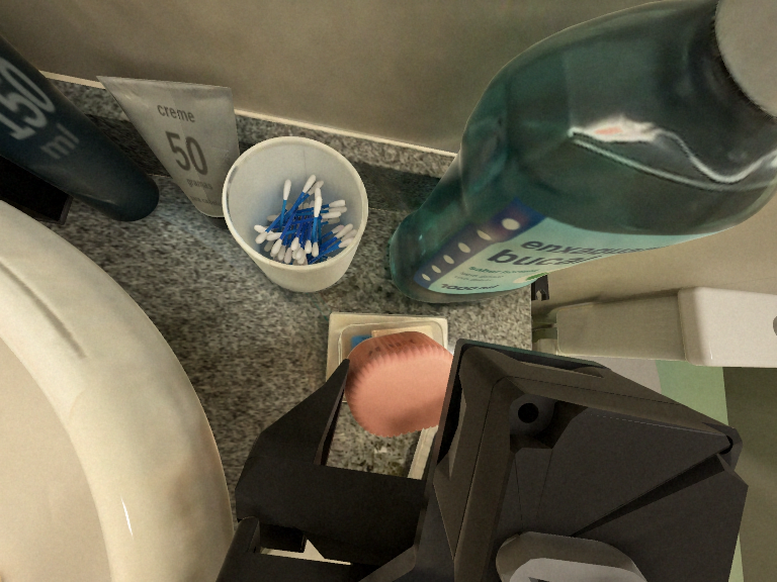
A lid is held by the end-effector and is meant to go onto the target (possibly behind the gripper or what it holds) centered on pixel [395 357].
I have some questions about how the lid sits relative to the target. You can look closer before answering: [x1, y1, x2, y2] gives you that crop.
[240, 240, 500, 500]
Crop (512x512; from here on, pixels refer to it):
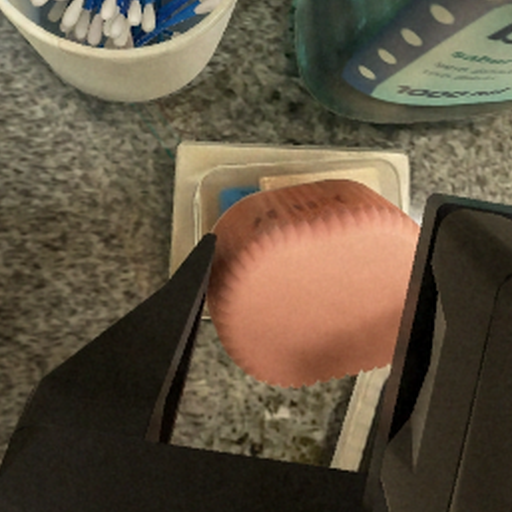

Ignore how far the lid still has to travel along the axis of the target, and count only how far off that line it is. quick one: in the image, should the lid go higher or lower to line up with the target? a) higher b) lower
a

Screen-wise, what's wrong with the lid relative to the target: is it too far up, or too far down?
It's too far down on the screen.

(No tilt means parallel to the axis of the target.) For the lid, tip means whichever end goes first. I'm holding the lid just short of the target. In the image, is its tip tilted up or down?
Up

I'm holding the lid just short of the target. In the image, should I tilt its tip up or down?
Down

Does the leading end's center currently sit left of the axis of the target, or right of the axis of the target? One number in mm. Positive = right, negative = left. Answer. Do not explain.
-6.8

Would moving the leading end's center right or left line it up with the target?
right

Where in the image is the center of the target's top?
[307, 230]

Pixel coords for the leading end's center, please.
[304, 258]

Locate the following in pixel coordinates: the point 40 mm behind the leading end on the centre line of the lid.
[340, 296]

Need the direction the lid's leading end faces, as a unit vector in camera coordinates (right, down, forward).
[-0.22, 0.00, 0.98]

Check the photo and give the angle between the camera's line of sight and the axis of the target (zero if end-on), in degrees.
13 deg

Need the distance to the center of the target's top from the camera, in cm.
23.1 cm

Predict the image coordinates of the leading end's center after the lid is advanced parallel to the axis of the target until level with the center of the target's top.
[288, 251]

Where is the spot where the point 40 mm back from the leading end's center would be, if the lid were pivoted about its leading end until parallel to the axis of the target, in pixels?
[337, 272]

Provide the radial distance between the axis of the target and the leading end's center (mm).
10.2 mm
